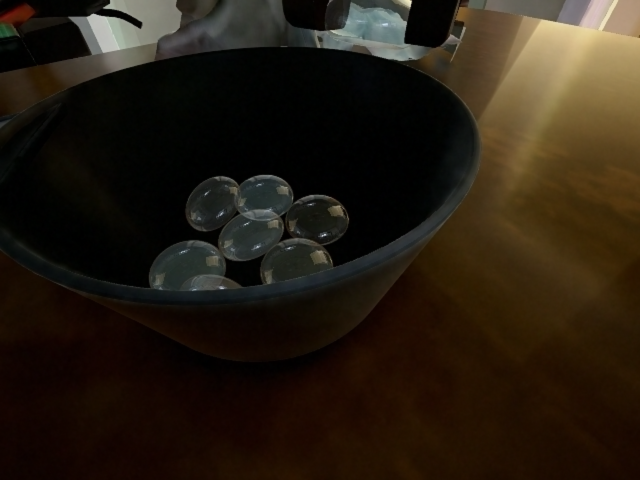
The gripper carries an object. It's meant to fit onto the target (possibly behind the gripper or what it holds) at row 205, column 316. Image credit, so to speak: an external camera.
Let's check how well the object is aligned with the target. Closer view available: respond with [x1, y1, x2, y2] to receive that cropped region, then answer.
[210, 0, 510, 300]
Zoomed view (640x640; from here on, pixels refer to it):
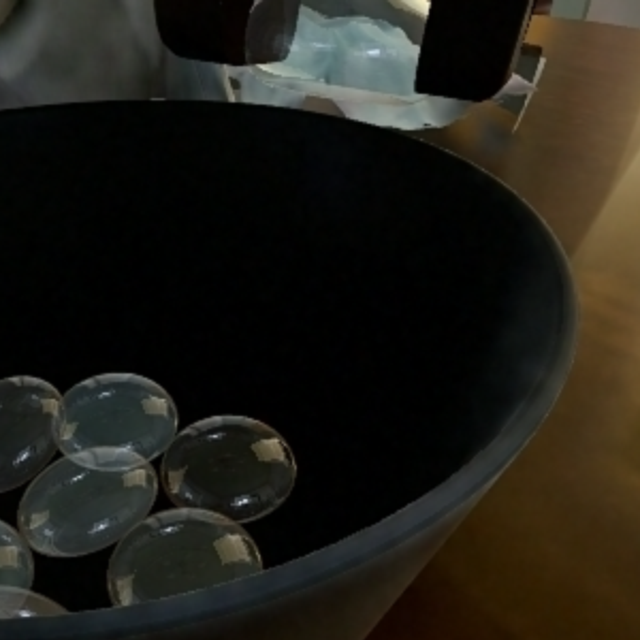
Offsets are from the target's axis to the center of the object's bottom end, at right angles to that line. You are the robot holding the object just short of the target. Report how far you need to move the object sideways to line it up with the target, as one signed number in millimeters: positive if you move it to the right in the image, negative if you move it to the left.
-11.0 mm
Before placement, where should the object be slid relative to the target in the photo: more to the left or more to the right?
It should be slid more to the left.
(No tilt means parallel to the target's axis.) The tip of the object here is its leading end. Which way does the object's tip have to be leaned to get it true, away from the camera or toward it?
Away
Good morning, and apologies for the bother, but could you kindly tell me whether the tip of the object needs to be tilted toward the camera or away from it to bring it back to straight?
Away
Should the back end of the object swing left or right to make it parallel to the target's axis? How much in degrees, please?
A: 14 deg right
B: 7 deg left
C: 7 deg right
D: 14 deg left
B
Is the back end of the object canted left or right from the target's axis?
Right
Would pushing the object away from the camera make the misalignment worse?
Yes
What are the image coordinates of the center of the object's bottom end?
[337, 92]
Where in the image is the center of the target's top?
[227, 438]
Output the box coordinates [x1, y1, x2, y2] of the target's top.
[185, 411, 269, 466]
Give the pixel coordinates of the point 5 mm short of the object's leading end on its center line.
[349, 26]
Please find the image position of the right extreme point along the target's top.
[269, 439]
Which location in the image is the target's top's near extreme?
[224, 466]
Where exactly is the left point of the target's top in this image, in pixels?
[185, 437]
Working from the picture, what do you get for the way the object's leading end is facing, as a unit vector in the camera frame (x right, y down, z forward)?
[-0.11, 0.79, 0.60]
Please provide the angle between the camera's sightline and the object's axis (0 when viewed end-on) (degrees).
86
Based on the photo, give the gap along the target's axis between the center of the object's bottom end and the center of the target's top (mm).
41.0
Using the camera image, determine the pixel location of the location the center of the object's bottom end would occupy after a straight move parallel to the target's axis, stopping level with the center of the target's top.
[308, 433]
